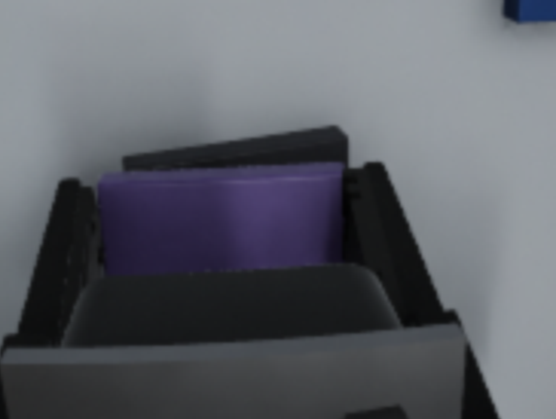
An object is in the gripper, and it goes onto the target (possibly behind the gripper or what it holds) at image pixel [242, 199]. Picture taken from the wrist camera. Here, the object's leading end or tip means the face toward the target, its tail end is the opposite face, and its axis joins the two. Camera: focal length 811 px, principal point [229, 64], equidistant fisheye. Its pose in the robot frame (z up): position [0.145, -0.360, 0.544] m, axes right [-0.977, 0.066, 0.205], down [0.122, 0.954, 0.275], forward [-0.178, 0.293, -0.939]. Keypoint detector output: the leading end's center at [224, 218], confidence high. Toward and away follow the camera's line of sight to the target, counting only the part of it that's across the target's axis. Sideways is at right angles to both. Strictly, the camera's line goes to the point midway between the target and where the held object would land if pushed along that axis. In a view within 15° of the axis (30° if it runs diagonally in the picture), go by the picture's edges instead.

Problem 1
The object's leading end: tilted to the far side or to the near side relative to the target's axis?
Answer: Far side
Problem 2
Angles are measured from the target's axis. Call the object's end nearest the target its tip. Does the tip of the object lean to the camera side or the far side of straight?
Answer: It leans to the far side, by 9°.
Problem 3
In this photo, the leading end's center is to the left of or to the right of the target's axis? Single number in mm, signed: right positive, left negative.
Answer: -4.6
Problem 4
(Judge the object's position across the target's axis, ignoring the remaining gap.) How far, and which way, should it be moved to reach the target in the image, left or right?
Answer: 4.6 mm right
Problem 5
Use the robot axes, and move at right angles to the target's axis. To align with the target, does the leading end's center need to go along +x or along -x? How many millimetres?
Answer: 5.0 mm -x
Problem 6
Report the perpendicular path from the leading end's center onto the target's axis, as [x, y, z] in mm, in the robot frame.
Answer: [-5.0, 0.5, 0.0]
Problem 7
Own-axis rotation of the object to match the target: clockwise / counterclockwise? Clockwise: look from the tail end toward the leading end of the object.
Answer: Counterclockwise
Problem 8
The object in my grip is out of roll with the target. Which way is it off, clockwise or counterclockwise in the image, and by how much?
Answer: Clockwise, by 3°.
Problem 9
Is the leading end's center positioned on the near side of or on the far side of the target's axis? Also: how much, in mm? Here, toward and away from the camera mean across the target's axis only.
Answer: 2.1 mm to the near side
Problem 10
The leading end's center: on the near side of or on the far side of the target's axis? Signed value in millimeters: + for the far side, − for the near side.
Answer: -2.1
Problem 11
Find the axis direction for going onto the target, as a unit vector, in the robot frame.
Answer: [0.00, 0.00, -1.00]
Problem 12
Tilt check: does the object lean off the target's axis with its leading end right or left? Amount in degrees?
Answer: 7 degrees right
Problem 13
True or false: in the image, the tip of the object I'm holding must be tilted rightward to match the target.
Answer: False
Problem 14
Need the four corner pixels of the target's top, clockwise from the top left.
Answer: [121, 168], [350, 133], [352, 226], [134, 263]
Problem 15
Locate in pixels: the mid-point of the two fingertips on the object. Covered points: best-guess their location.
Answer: [223, 210]
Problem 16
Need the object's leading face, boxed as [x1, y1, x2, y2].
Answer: [100, 160, 343, 271]
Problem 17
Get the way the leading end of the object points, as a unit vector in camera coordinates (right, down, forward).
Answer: [-0.03, -0.19, 0.98]
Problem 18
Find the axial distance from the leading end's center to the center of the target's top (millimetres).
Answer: 7.0
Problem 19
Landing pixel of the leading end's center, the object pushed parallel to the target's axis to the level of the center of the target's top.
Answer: [216, 201]
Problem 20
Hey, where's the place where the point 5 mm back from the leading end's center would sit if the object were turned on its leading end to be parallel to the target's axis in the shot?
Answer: [229, 231]
